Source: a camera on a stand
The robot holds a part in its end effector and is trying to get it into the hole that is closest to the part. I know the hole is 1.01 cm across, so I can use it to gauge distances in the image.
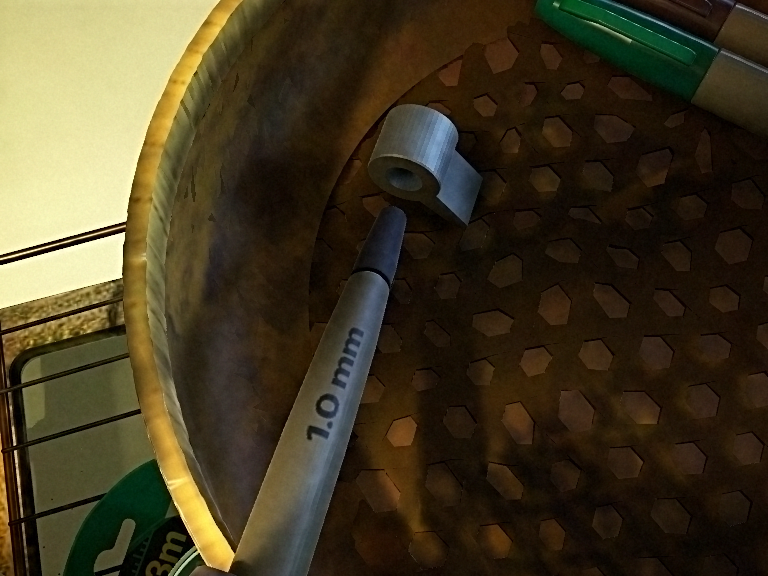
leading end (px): [392, 216]
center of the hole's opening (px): [403, 179]
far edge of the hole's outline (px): [400, 188]
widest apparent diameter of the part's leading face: 29 px
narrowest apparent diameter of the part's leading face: 22 px
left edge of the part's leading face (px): [379, 211]
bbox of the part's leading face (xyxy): [378, 205, 407, 227]
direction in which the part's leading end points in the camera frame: [0.22, -0.68, 0.70]
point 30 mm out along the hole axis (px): [366, 280]
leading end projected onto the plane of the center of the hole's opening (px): [407, 175]
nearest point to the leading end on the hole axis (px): [388, 219]

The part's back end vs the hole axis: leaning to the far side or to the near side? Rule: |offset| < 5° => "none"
near side

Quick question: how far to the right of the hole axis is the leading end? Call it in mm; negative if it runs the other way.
0.7

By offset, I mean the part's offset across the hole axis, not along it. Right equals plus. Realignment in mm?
-0.7 mm

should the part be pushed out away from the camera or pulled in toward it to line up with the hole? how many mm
pushed out away from the camera, 2.4 mm

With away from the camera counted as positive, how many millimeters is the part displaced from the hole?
-2.4 mm
